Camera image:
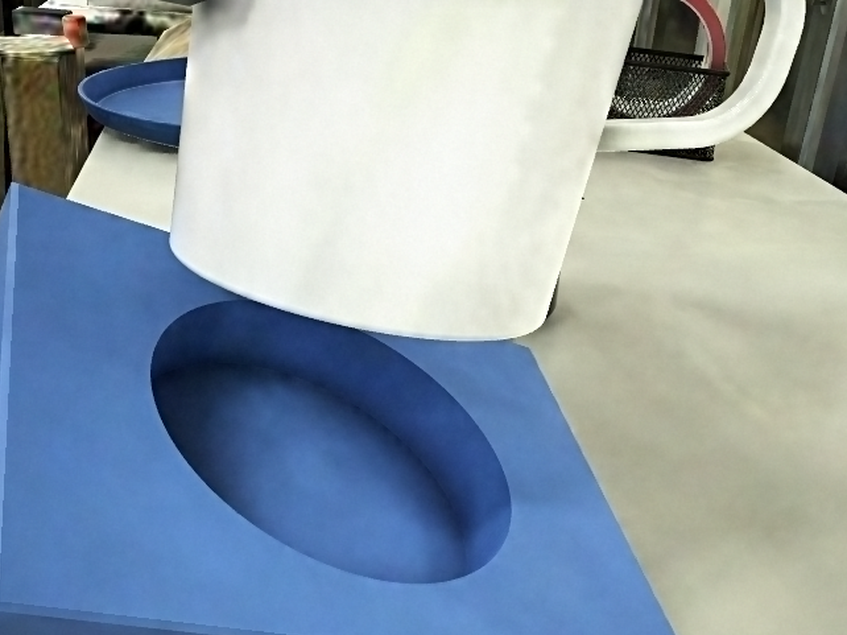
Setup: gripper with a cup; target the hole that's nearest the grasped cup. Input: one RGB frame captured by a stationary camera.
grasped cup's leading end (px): (362, 278)
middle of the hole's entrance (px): (343, 428)
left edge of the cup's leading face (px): (178, 235)
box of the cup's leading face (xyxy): [169, 226, 543, 343]
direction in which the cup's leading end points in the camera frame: [-0.23, 0.93, 0.30]
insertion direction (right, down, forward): [-0.52, 0.73, 0.45]
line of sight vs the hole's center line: 57°
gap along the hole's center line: 21.1 mm
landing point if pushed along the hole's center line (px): (309, 366)
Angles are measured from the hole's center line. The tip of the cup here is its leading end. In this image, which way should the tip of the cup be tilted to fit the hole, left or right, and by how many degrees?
Left, 19 degrees
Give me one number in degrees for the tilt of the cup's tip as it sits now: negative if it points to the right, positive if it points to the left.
-19°
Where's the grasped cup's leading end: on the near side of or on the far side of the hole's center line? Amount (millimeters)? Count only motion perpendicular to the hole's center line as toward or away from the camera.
11.5 mm to the far side
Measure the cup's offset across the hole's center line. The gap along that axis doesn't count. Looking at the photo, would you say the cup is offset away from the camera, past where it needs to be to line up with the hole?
Yes
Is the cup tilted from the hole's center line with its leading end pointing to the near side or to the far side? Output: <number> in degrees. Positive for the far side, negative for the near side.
-11
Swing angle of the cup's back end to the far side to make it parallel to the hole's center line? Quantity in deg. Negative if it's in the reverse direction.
-11
